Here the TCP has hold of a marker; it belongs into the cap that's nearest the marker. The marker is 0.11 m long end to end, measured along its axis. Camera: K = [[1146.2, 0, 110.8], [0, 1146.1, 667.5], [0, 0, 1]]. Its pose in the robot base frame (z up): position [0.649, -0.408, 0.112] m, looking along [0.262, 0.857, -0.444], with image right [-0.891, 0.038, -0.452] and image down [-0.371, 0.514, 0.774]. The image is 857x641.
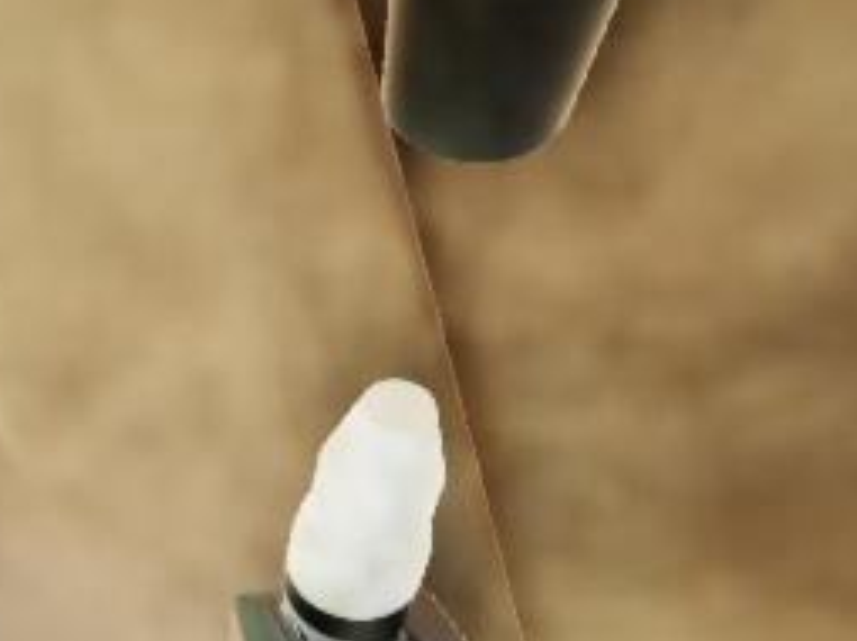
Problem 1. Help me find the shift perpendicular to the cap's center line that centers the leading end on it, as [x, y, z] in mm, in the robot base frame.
[0.5, 0.0, -2.9]
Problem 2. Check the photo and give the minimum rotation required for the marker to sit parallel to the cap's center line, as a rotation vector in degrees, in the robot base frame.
[-1, 0, 1]
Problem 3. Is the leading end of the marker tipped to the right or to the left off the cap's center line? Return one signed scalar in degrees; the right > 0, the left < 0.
2
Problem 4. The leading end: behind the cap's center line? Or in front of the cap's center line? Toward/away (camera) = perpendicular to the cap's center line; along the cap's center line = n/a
in front
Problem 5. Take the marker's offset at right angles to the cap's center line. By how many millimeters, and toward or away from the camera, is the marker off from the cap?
2.9 mm toward the camera.
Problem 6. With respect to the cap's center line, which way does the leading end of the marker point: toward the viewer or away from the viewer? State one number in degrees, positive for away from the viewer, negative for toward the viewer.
1
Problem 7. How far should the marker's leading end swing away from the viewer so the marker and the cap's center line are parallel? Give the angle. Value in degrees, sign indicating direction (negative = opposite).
-1
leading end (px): (399, 406)
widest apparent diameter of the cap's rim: 178 px
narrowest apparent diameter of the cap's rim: 106 px
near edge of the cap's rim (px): (460, 157)
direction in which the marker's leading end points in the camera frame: [-0.01, -0.52, -0.86]
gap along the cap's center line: 33.2 mm
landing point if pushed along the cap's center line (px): (468, 124)
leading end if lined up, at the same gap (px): (403, 387)
